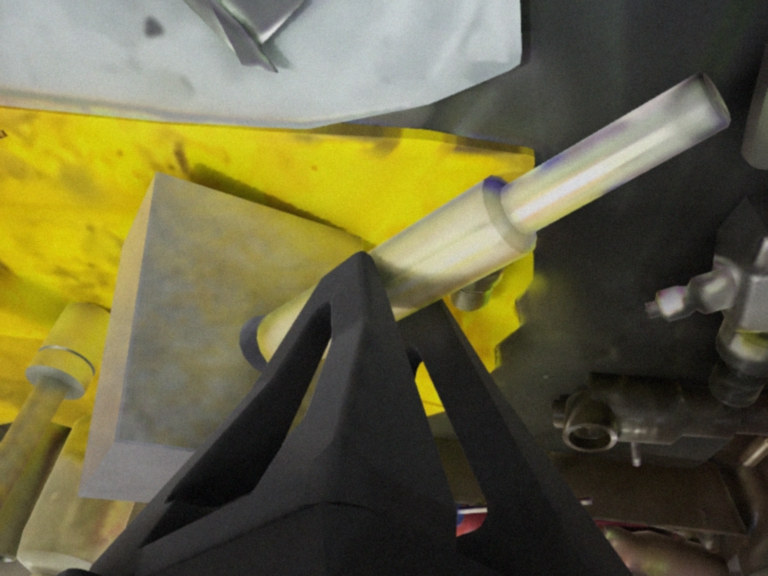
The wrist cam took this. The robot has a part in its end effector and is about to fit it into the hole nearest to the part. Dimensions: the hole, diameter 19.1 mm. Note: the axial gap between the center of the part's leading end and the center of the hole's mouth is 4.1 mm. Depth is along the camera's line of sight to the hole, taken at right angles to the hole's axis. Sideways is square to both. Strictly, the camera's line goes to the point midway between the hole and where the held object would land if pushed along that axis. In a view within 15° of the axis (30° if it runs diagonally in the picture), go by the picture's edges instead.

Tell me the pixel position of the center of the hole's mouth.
[272, 345]
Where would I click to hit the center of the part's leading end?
[282, 343]
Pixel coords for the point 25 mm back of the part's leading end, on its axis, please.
[342, 309]
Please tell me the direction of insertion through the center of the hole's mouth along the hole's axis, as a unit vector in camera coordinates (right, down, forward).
[-0.52, 0.53, 0.67]
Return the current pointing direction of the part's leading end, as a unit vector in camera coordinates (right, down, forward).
[-0.68, 0.38, 0.62]
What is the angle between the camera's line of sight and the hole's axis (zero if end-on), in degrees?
38
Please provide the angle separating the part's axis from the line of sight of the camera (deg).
42
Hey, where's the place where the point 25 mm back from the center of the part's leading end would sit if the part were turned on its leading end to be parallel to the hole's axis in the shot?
[325, 294]
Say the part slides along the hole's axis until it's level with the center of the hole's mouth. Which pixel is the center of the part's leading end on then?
[276, 350]
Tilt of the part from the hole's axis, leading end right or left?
Left
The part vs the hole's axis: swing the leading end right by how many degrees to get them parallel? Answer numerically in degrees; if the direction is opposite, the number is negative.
+13
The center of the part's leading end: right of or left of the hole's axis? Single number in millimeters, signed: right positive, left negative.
+1.6
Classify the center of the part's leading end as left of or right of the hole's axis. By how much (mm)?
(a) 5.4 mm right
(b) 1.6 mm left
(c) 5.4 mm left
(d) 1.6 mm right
d
